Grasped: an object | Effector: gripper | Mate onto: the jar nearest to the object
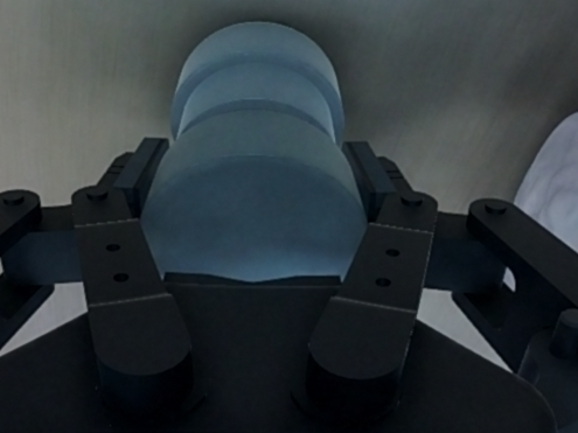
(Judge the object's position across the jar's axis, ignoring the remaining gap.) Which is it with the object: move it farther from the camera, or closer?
Move it closer to the camera, 6.0 mm.
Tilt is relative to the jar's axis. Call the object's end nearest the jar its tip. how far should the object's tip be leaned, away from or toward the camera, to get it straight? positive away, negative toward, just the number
-10°
